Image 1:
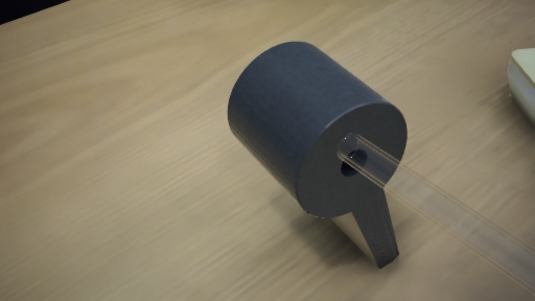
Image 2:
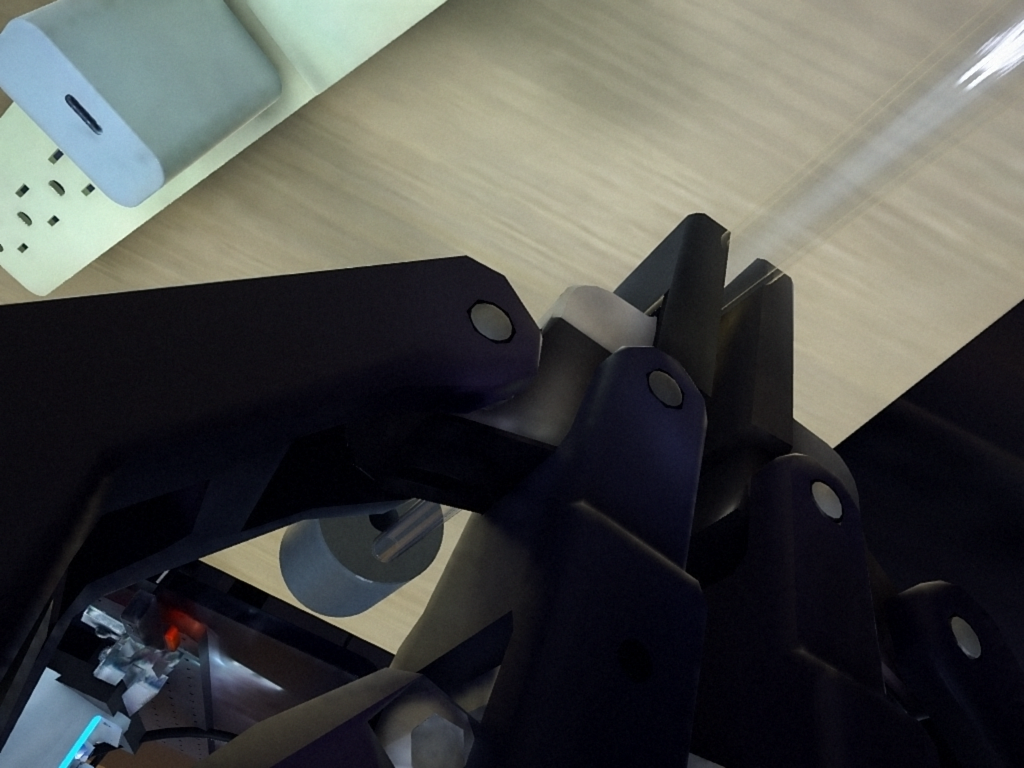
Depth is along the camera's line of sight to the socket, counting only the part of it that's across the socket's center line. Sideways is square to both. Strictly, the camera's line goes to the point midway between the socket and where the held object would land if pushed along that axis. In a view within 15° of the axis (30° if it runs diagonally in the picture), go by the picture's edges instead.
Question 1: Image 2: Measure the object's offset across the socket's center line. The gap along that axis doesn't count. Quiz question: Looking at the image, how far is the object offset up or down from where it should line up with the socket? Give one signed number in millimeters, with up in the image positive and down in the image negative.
-12 mm
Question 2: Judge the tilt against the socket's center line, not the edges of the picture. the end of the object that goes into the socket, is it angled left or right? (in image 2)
right
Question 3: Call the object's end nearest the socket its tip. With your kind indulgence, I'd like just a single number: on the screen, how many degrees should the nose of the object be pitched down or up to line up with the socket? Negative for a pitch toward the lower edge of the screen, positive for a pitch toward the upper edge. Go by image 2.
-4.7°
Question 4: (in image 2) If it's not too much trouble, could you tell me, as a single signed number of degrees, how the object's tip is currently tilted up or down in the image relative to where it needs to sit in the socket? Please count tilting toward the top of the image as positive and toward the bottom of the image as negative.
+4.7°
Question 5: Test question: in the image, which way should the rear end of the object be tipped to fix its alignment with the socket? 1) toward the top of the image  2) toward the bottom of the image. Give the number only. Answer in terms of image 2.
1
